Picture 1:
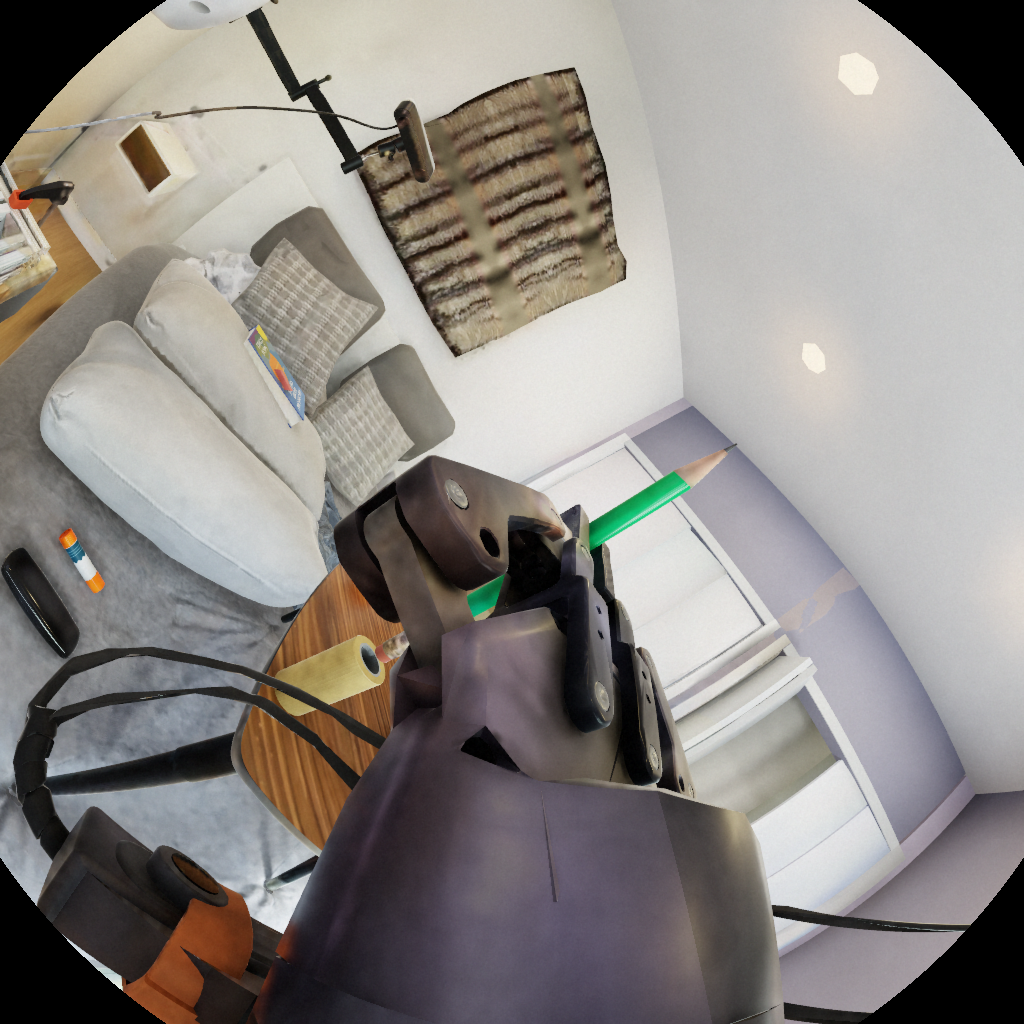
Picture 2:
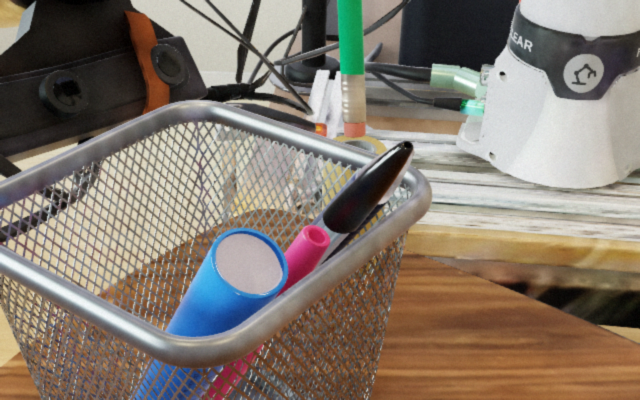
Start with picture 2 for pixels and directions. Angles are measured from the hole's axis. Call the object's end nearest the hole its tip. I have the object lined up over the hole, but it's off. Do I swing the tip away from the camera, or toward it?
Away from the camera.
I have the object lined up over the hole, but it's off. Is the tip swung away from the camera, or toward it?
Toward the camera.
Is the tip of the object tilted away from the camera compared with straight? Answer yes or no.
no
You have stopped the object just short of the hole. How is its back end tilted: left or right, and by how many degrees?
Left, 3°
